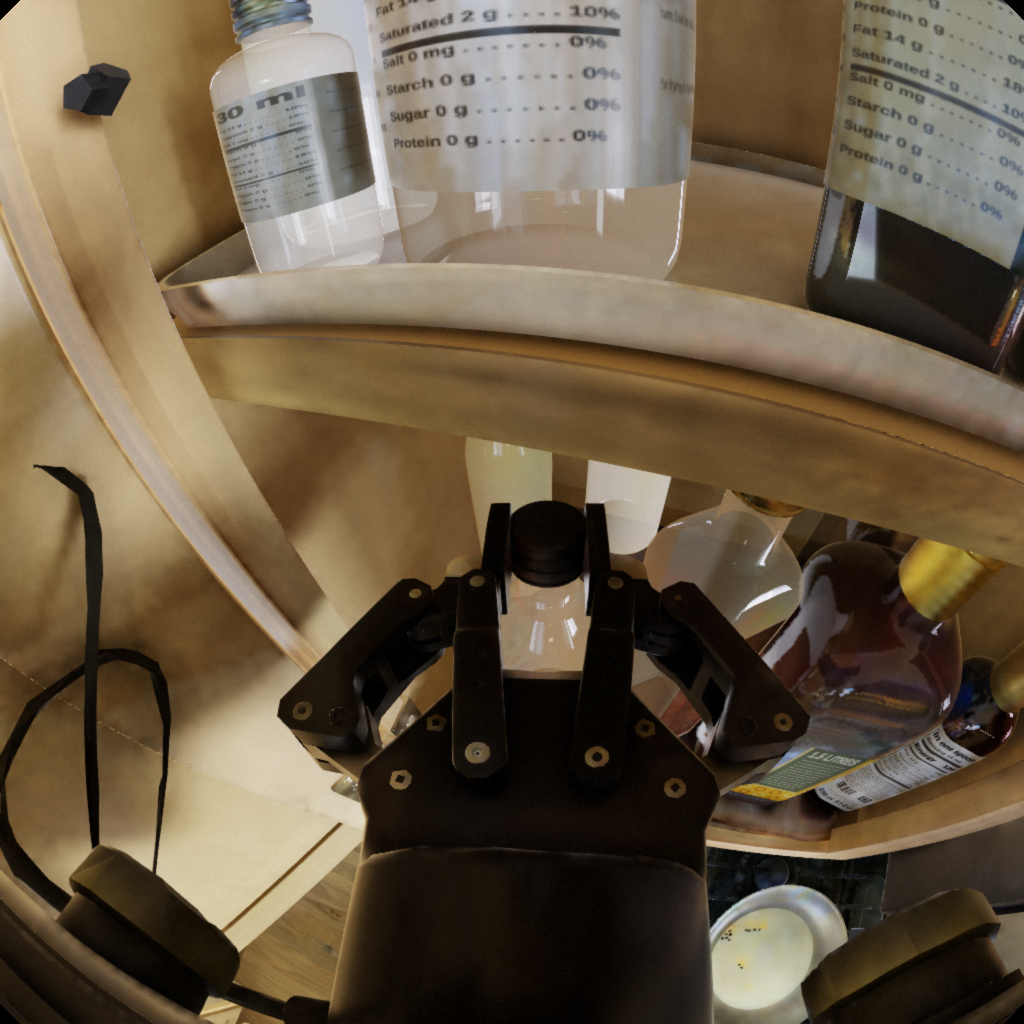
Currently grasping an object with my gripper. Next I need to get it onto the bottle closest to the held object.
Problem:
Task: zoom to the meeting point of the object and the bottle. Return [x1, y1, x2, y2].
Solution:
[470, 490, 610, 630]
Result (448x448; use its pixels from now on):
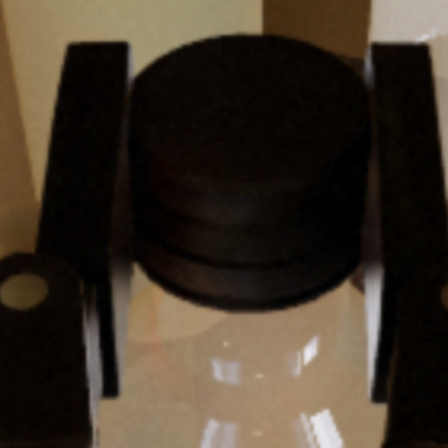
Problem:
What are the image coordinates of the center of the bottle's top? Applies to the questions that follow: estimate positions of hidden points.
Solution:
(251, 248)
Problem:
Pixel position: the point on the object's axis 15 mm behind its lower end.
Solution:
(248, 130)
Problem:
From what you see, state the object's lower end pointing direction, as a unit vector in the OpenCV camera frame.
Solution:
[0.05, 0.81, 0.59]
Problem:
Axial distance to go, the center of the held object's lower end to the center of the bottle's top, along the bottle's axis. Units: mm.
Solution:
5.0 mm
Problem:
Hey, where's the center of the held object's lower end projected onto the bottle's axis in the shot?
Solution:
(251, 225)
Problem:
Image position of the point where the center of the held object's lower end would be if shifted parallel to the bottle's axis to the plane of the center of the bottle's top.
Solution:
(249, 250)
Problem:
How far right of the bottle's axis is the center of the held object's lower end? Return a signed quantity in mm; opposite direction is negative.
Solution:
-0.2
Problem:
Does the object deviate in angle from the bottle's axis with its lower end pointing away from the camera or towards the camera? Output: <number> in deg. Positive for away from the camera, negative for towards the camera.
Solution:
-13.2
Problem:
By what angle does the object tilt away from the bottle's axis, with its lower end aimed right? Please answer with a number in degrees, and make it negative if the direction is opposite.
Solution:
+0.2
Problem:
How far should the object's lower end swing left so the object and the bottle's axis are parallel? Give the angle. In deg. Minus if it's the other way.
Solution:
+0.2
